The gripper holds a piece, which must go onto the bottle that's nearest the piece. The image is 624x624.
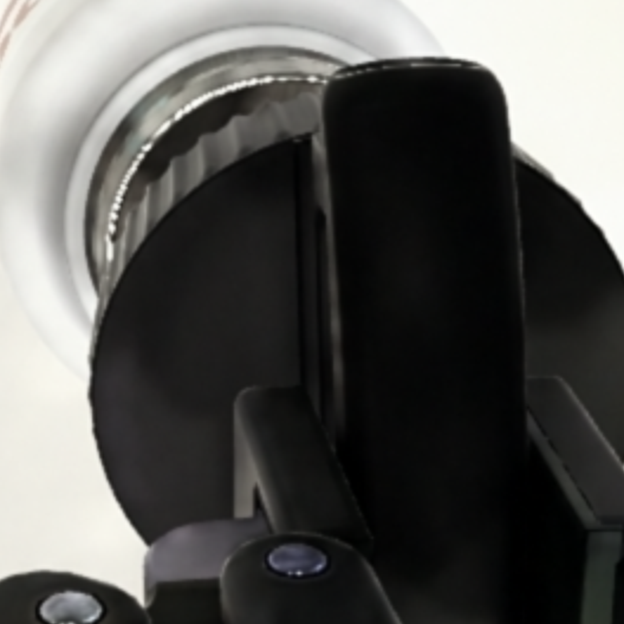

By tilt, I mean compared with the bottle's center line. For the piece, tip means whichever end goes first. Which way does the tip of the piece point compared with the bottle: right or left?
Right

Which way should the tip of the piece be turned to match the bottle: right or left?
Left

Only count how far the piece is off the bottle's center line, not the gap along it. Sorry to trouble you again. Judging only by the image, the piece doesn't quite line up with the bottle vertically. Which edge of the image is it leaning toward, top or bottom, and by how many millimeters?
Bottom, 1.2 mm

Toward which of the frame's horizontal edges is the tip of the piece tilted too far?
Toward the top edge

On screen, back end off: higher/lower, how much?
Lower, 3°

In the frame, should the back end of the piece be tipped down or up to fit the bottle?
up
